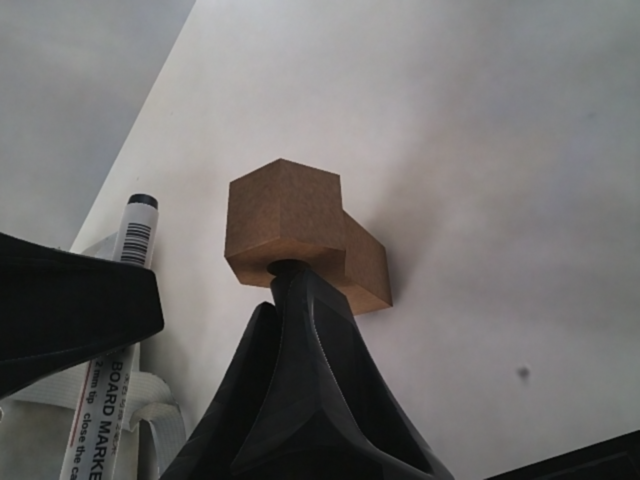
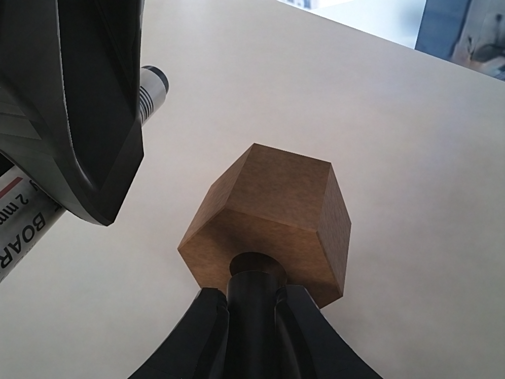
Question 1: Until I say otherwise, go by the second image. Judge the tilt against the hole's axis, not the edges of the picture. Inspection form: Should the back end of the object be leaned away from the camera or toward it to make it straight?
The back end should be leaned 5° toward the camera.

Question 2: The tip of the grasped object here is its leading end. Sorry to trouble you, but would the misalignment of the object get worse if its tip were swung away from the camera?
No

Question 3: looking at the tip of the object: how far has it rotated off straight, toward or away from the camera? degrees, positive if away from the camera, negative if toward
-5°

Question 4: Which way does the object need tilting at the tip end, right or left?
Right

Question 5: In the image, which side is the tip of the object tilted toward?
Left

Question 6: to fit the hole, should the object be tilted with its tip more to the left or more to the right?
right
